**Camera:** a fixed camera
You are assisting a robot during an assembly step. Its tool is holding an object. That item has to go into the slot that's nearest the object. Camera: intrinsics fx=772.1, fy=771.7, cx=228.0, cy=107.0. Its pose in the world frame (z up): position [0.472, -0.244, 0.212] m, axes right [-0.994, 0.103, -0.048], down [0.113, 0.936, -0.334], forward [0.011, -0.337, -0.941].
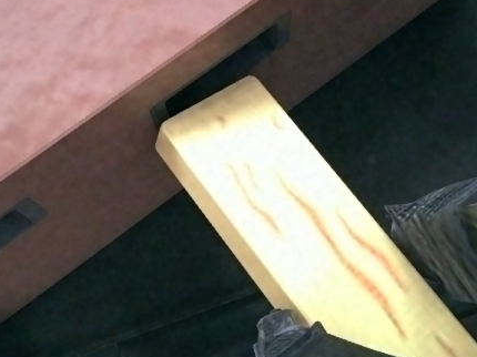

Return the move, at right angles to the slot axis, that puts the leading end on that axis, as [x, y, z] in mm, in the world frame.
[-6.8, -4.1, 1.7]
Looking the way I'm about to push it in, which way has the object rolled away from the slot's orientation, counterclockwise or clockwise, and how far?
Clockwise, 18.6°.
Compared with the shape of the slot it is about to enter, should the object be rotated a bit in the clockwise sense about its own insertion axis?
No
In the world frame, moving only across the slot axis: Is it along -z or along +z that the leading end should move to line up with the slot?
+z
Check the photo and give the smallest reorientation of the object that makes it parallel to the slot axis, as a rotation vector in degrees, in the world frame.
[0, 0, 0]
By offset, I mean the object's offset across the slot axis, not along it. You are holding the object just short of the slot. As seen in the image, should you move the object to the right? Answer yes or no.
Yes
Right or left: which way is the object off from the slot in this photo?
It's off to the left.
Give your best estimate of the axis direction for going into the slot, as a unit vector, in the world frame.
[0.52, -0.86, 0.00]
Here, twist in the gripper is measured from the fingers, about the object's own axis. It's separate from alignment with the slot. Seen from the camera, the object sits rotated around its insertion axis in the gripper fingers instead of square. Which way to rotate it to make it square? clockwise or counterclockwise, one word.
counterclockwise
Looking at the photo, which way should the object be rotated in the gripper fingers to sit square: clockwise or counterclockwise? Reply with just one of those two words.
counterclockwise
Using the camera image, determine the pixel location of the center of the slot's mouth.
x=223, y=73
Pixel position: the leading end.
x=202, y=107
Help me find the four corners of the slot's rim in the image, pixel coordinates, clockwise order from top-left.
x=164, y=102, x=278, y=21, x=277, y=47, x=171, y=123
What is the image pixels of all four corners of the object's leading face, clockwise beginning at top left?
x=157, y=123, x=252, y=71, x=242, y=94, x=151, y=145
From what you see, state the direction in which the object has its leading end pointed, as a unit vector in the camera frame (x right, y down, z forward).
[-0.60, -0.74, 0.30]
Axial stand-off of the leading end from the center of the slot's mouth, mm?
2.9 mm
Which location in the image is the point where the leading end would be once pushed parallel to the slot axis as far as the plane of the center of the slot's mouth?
x=194, y=97
